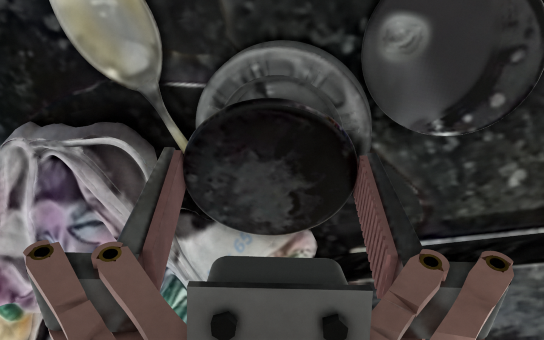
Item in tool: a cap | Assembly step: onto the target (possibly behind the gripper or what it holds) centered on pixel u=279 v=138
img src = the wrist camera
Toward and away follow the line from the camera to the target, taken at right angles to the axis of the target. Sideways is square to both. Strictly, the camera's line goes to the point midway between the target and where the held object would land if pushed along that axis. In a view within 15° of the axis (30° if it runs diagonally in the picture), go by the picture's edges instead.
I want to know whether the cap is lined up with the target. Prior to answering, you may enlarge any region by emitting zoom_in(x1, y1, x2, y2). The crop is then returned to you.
zoom_in(90, 0, 420, 330)
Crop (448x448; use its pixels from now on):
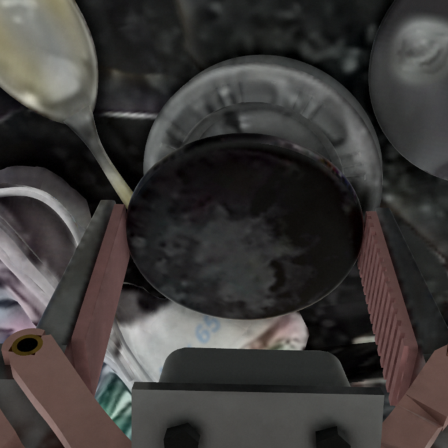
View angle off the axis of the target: 25 degrees
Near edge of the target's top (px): x=302, y=86
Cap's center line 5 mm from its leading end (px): x=244, y=243
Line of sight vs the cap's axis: 41 degrees
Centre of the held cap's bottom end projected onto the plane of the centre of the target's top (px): x=255, y=207
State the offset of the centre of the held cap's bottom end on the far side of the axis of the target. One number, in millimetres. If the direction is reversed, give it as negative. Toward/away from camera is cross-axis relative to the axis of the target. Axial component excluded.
7
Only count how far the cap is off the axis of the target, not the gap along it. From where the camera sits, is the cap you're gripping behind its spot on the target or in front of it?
Behind
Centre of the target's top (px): x=257, y=187
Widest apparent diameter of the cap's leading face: 236 px
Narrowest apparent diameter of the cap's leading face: 180 px
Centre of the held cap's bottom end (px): x=244, y=232
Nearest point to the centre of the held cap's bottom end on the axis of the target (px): x=247, y=211
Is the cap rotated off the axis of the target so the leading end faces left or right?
Left
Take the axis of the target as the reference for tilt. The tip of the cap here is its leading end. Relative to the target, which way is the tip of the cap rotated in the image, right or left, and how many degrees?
Left, 15 degrees
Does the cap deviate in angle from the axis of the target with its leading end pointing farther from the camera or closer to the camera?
Closer
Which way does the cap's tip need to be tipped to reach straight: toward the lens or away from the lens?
Away from the lens, by 9°.
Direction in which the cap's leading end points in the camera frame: [0.01, -0.65, 0.76]
